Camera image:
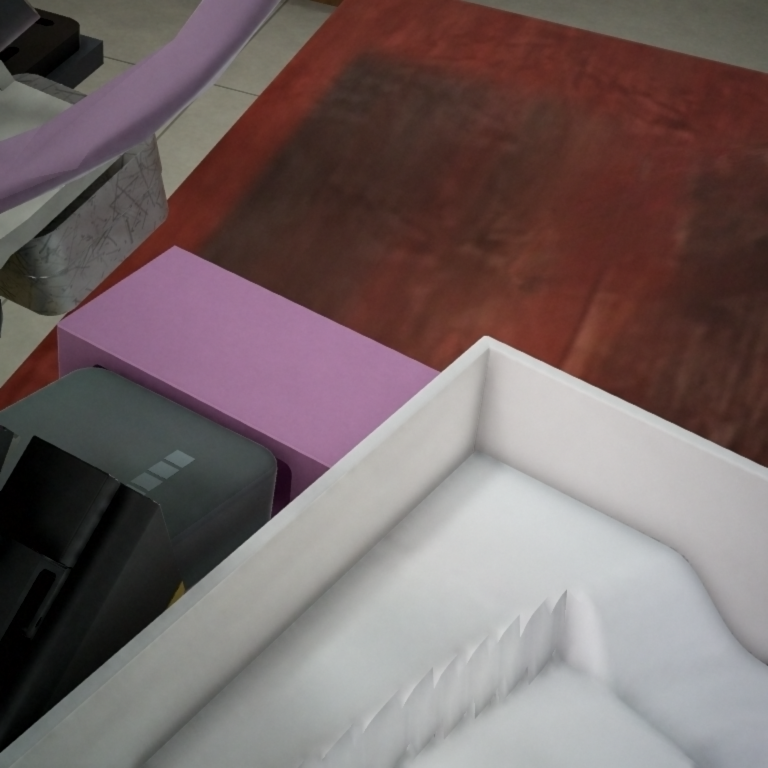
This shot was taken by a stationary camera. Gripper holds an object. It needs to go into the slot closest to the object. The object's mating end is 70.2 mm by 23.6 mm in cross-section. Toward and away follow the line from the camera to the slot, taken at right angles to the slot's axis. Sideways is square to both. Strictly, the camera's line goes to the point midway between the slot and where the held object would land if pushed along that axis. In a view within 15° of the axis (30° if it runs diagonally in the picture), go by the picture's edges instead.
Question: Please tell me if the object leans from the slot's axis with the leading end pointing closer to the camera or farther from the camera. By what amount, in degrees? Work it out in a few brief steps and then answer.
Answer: If it were straight, the object would be seen about 53° from end-on
It's seen about 47° from end-on
Its tail end leans 53 - 47 = 6° closer to the camera, so its leading end points farther from the camera
Answer: Farther, 6°
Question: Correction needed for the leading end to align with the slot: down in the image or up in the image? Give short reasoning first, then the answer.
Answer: Leading end at (185, 439), slot at (188, 444)
Gap along the axis ≈ 1.7 mm
Pushed straight in, it lands at (188, 436)
Its miss has a component of 6.4 px up in the image
Scale that way ≈ 3.56 px/mm
Offset = 6.4 / 3.56 = 1.8 mm
Answer: Down
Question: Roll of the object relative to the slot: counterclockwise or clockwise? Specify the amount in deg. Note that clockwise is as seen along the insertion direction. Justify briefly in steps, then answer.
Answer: Across its leading end, its midline runs from (99, 396) to (274, 484)
Matched to the slot, that would run from (99, 394) to (274, 486)
So it's rolled about 1° counterclockwise
Answer: Counterclockwise, 1°
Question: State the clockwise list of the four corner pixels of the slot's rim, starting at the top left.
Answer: (91, 360), (292, 465), (287, 531), (93, 425)
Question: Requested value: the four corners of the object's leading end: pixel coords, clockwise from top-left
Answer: (102, 363), (279, 450), (270, 517), (97, 428)
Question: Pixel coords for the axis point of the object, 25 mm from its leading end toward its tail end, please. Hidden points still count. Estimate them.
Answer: (127, 476)
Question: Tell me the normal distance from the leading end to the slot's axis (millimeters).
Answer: 3.2 mm
